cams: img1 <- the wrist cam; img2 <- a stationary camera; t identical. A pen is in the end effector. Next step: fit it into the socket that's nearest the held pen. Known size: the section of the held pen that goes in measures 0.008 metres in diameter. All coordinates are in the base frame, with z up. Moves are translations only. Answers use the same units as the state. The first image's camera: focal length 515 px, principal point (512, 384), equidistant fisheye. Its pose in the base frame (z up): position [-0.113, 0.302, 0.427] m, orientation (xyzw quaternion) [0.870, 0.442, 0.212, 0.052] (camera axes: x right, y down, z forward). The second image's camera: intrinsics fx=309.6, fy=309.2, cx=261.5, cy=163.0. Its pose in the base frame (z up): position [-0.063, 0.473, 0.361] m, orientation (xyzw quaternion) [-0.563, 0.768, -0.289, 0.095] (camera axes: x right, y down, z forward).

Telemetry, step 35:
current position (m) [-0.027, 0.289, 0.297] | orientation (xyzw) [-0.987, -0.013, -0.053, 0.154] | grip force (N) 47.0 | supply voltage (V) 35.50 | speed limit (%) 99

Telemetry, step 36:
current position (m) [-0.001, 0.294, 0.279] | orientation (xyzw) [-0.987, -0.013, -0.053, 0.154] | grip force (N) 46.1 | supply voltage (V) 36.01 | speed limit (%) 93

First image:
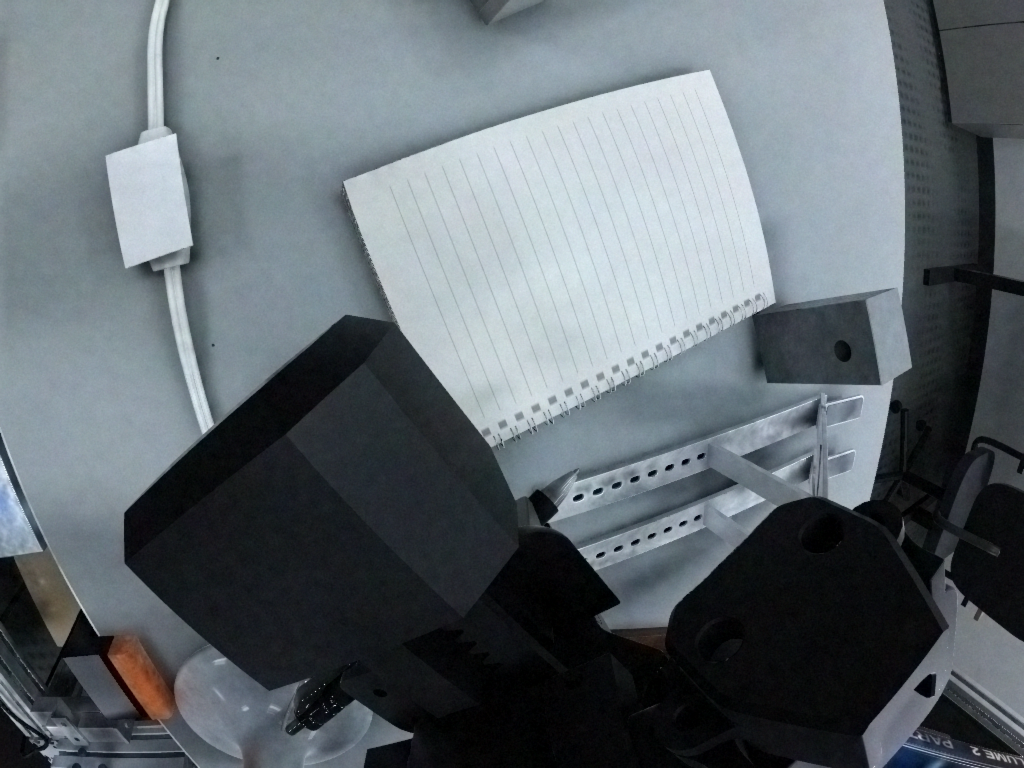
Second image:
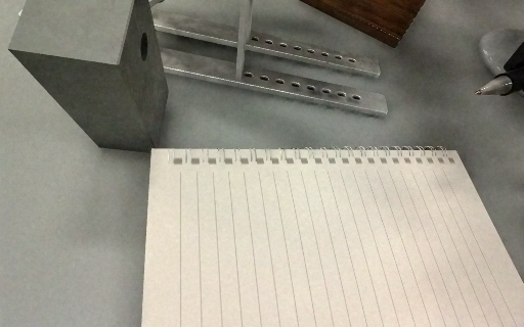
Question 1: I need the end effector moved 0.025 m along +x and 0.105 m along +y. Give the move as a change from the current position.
[0.025, 0.105, 0.000]
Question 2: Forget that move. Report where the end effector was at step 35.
[-0.027, 0.289, 0.297]
